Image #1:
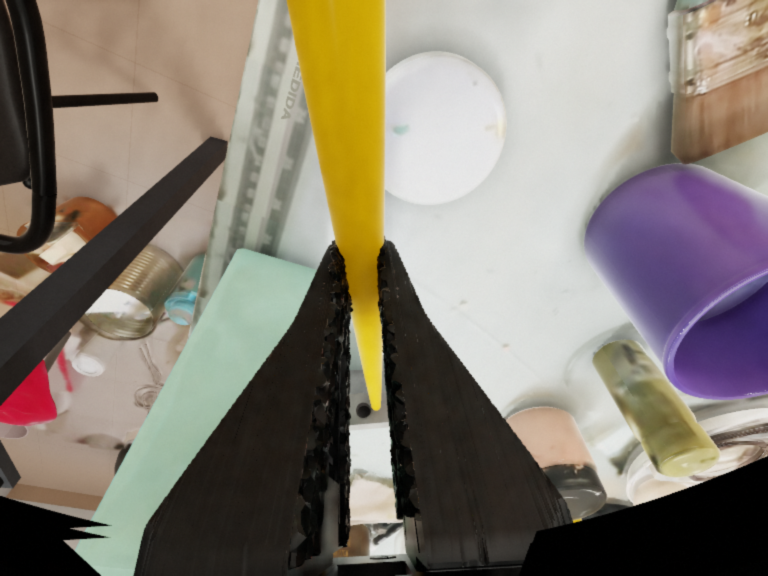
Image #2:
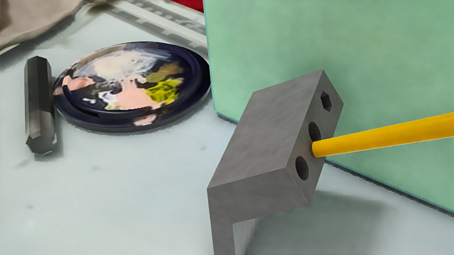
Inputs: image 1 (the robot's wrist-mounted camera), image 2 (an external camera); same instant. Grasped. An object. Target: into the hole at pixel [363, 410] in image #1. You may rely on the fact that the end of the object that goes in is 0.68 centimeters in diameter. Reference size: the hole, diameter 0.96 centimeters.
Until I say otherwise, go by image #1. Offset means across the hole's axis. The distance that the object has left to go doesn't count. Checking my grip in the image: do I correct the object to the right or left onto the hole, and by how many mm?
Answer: Left, 8.1 mm
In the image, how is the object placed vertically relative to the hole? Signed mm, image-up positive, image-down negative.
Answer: +2.7 mm
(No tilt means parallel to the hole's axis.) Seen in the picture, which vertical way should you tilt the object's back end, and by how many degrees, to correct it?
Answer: Down, 6°
